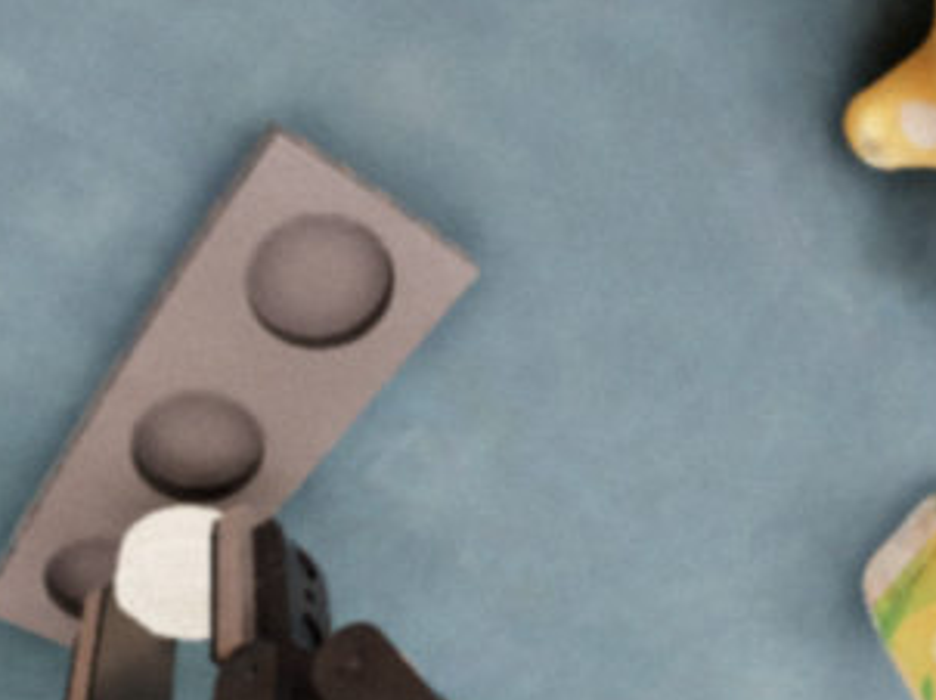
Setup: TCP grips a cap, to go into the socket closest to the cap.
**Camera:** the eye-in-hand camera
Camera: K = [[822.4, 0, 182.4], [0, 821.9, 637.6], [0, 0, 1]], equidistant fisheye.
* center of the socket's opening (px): (197, 449)
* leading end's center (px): (189, 555)
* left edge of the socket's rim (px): (129, 447)
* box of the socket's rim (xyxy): [130, 390, 264, 503]
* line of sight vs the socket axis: 32 deg
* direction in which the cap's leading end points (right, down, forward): [0.03, -0.77, 0.64]
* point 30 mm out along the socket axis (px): (195, 531)
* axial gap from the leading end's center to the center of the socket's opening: 22 mm
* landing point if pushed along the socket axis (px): (190, 495)
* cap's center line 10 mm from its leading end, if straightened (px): (188, 586)
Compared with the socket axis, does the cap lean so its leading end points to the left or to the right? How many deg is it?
0 deg
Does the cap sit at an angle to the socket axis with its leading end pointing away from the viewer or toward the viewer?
toward
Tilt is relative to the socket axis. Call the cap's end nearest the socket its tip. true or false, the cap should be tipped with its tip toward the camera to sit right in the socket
false
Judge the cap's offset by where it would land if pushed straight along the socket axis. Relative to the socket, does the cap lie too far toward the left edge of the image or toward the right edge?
It lies too far toward the left edge.
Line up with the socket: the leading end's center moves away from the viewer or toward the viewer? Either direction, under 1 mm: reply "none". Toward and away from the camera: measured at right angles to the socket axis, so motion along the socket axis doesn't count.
toward
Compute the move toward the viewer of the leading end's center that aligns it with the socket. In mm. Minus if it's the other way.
13
